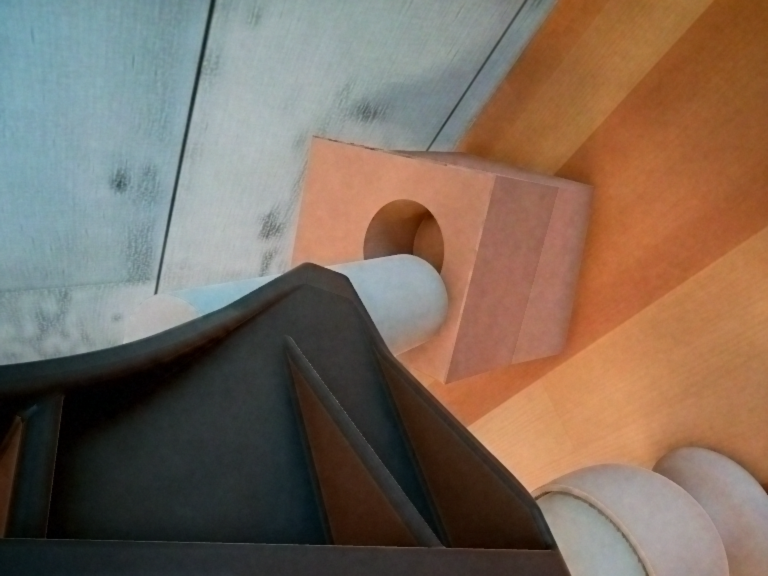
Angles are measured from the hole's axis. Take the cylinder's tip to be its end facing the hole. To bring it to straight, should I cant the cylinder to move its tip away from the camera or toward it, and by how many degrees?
Tip toward the camera, 10°
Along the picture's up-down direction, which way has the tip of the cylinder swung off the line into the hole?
Upward
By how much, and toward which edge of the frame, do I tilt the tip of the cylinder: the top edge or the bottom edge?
5° toward the bottom edge
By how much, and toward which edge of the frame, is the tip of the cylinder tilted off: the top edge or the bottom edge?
5° toward the top edge
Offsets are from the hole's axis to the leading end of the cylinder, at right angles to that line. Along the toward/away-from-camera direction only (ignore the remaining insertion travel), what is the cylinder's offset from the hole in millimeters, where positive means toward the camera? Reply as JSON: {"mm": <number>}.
{"mm": 3.2}
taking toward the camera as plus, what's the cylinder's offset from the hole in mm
+3.2 mm
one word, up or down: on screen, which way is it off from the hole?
down
